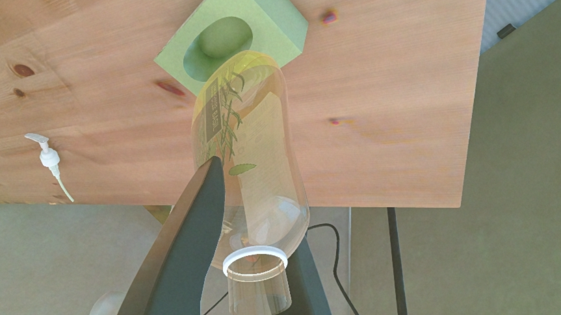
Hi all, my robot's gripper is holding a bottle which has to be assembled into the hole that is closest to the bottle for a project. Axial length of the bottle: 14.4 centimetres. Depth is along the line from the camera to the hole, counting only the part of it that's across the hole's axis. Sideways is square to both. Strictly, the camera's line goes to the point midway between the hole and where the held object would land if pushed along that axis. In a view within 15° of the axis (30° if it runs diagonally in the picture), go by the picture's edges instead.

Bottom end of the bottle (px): [232, 87]
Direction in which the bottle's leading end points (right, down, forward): [-0.09, -0.65, 0.76]
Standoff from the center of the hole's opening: 4.0 cm
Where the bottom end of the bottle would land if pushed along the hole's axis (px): [246, 56]

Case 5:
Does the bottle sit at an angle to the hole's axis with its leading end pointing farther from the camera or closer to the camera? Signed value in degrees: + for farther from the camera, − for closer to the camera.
15.3

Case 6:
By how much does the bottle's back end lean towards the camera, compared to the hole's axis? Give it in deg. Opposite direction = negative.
15.3

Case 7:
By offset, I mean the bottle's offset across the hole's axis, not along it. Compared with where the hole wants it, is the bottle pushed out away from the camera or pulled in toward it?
Pulled in

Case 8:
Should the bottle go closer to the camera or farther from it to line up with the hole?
Farther

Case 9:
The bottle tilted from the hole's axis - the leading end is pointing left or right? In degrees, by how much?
Left, 14.1 degrees

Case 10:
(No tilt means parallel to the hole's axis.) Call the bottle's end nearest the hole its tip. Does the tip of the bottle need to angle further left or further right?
Further right

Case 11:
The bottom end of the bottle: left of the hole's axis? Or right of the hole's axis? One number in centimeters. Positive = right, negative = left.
2.3

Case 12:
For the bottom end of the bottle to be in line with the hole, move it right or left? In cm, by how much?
Left, 2.3 cm
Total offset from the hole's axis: 2.6 cm
